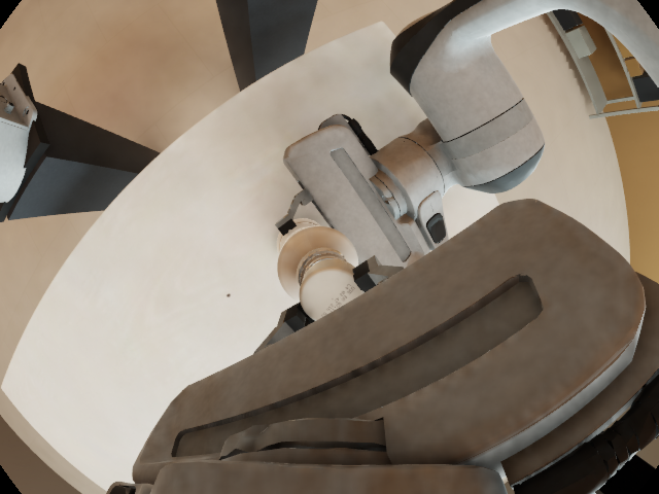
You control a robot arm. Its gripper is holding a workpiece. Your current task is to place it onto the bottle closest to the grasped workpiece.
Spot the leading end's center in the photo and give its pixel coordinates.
(333, 288)

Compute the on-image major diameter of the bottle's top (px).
50

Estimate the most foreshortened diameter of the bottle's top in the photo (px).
47

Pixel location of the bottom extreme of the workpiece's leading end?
(333, 316)

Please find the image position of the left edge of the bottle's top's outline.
(303, 282)

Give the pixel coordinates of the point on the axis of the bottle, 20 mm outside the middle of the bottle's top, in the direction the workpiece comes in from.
(334, 290)

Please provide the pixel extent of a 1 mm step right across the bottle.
1.5

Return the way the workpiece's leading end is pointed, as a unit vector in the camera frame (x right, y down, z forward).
[0.07, -0.29, 0.95]

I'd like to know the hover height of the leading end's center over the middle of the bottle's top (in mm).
17.2

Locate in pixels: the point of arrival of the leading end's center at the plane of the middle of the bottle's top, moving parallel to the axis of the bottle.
(327, 280)

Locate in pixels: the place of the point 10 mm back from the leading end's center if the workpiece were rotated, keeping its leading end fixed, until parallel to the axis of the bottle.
(337, 294)

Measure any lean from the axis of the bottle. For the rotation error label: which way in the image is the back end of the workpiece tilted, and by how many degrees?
Left, 15°

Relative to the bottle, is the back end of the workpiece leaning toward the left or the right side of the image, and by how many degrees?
Toward the left side, 15 degrees

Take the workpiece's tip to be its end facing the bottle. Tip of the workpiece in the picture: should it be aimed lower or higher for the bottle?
lower

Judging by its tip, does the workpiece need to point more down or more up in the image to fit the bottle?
down

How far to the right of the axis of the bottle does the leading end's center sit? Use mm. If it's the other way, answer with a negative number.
-0.4

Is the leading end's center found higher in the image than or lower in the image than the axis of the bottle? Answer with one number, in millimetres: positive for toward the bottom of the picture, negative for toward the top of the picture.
-0.4
